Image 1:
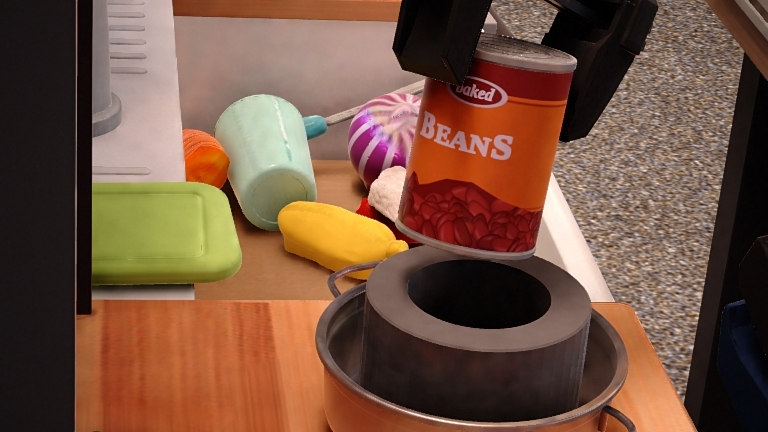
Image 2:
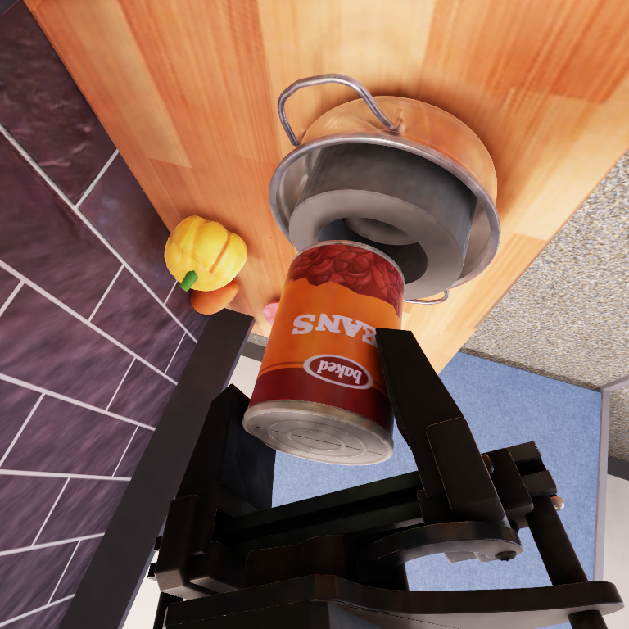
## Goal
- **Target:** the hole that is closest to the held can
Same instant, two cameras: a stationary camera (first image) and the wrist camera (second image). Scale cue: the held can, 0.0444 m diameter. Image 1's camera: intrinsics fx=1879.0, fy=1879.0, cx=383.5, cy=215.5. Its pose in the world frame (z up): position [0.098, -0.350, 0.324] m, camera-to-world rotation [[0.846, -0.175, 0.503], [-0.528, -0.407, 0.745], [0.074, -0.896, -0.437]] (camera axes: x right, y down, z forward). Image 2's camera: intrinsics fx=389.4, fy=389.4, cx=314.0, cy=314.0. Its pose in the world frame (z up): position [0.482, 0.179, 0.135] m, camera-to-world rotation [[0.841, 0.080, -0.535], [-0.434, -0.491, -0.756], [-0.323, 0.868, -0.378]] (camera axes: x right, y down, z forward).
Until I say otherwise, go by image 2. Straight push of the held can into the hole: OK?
Not yet. Swing the held can's tail end 7° left and 12° away from the camera, pivoting on its leading end. Shift the held can 5.8 mm right and 3.4 mm away from the camera. Then guide it straight in.
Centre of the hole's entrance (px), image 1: (478, 293)
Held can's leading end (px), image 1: (464, 238)
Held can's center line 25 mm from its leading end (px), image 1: (481, 161)
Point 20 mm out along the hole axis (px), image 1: (485, 236)
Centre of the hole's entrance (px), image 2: (370, 255)
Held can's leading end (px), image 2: (345, 282)
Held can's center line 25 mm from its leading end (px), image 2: (335, 337)
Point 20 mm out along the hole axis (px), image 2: (356, 297)
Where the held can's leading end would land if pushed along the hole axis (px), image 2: (358, 246)
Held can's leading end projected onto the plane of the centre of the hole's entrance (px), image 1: (459, 286)
